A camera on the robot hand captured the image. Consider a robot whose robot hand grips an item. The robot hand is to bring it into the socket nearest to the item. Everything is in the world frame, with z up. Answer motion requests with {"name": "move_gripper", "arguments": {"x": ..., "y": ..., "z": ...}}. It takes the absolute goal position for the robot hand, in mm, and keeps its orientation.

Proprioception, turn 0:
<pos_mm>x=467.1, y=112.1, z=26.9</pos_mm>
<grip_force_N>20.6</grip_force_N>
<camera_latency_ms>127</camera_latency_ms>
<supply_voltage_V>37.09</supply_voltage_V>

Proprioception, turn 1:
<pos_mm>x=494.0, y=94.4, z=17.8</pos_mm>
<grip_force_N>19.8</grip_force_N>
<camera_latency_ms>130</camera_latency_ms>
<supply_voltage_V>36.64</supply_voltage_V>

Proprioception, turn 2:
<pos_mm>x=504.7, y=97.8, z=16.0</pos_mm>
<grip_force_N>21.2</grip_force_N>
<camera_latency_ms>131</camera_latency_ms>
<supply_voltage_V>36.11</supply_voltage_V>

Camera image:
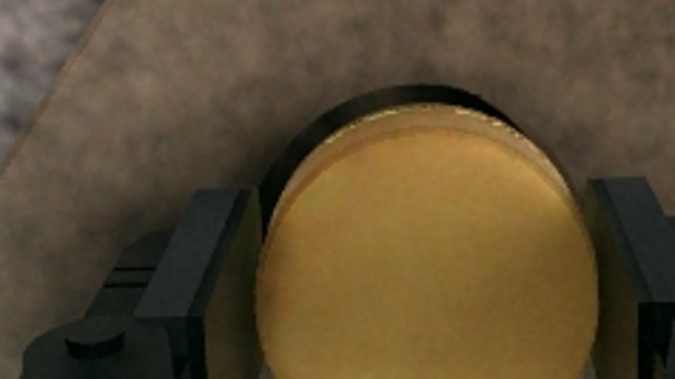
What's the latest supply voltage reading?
36.11 V
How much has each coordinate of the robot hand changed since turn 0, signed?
x=37.6, y=-14.3, z=-10.9
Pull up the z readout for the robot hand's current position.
16.0
